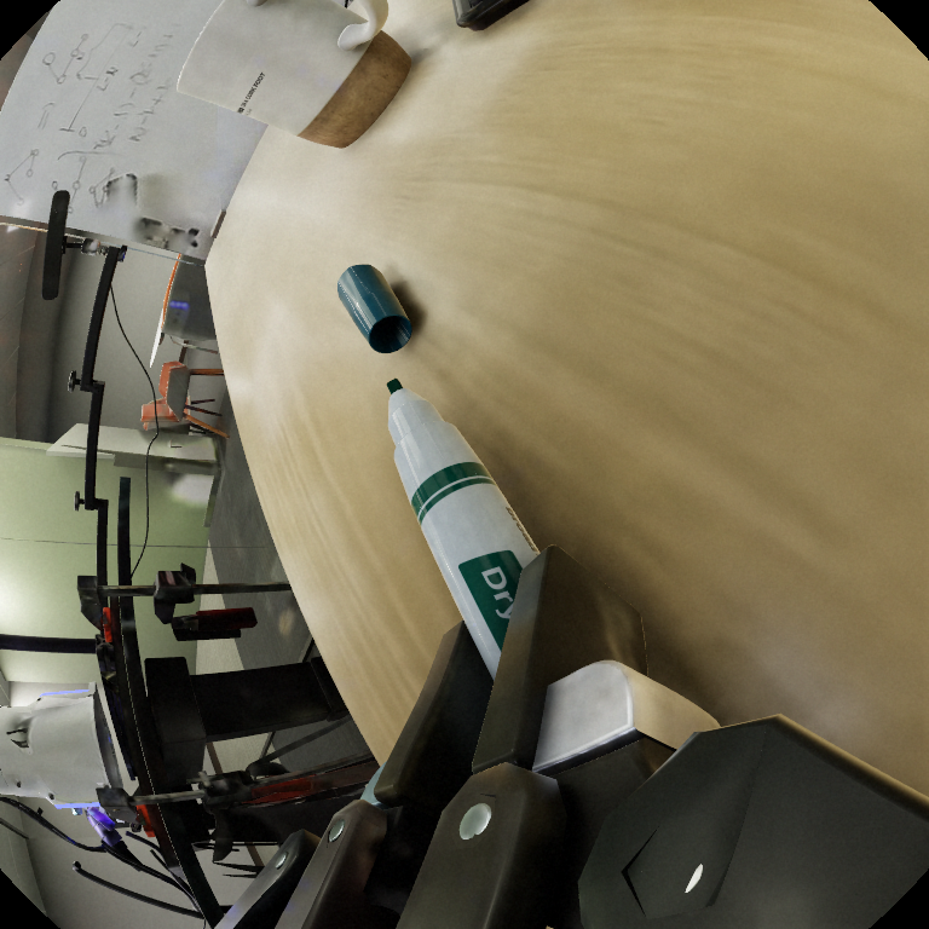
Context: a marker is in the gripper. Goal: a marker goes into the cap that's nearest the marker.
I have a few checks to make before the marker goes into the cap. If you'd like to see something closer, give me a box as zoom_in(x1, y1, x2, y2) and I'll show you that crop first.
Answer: zoom_in(250, 250, 460, 460)
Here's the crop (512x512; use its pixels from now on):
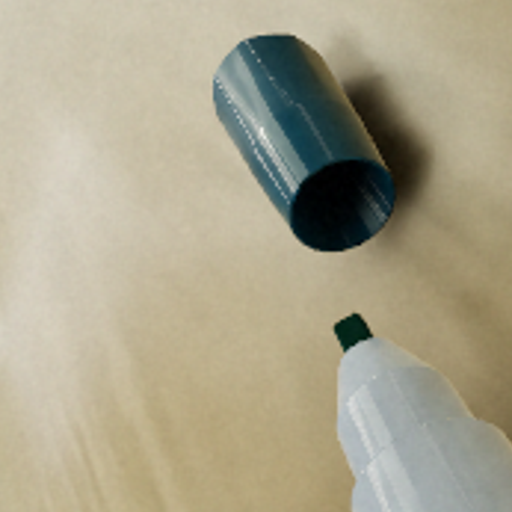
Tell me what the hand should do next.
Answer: Move the marker 6 mm right and 2 mm to the far side. Then guide it straight in.
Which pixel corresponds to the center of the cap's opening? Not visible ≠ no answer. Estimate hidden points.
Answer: [343, 206]
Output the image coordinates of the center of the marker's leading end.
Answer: [348, 323]
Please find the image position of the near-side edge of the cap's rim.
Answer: [322, 168]
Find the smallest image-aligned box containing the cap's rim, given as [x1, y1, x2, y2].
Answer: [291, 160, 392, 250]
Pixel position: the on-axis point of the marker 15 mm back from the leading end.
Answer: [398, 416]
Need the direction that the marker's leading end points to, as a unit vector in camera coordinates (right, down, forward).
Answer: [-0.43, -0.72, 0.54]
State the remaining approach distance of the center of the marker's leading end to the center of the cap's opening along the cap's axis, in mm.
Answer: 21 mm
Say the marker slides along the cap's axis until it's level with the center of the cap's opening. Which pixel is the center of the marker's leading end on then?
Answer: [292, 217]
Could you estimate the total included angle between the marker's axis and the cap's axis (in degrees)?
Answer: 1
